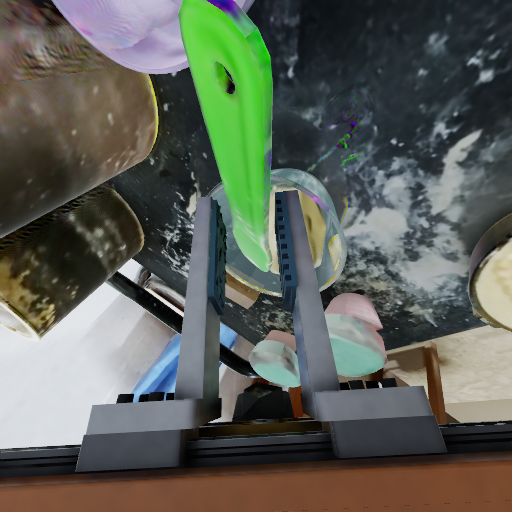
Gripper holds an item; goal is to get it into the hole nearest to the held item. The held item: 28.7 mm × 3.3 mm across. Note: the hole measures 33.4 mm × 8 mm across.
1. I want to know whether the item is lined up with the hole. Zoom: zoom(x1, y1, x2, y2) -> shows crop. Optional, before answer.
zoom(190, 170, 330, 310)
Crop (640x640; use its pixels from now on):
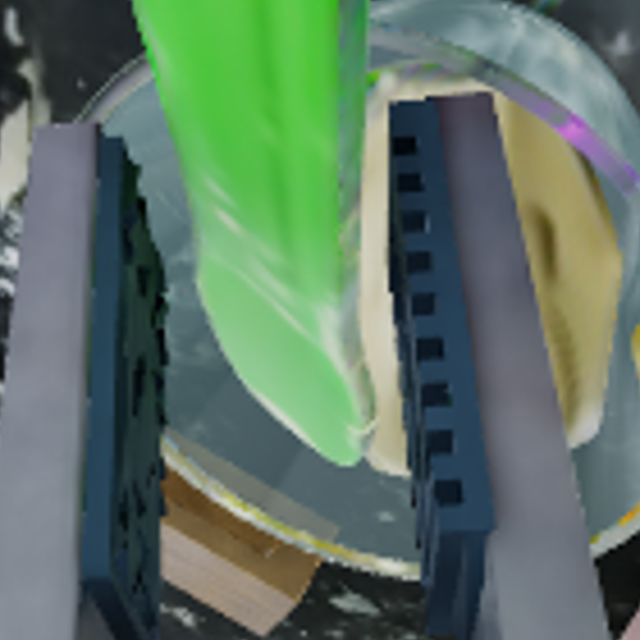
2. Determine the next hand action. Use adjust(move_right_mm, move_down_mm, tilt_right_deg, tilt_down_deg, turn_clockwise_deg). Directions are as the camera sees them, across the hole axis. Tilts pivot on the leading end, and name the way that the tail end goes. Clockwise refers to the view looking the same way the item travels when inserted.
adjust(-10.8, 1.3, 10, -2, -12)
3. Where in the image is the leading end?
(295,421)
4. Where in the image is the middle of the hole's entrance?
(206,497)
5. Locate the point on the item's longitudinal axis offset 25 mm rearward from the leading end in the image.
(289,376)
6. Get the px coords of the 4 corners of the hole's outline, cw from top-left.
(143,437), (290,523), (269,558), (121,471)
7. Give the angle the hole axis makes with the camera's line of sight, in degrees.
13
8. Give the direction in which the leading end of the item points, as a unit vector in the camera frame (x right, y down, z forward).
[0.03, 0.27, 0.96]
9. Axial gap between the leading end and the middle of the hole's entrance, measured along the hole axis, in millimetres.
Hard to tell from nearly end-on: about 41 to 65 mm. A look from the side would settle it.
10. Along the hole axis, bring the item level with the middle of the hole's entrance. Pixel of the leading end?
(261,492)
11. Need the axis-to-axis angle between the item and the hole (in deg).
10
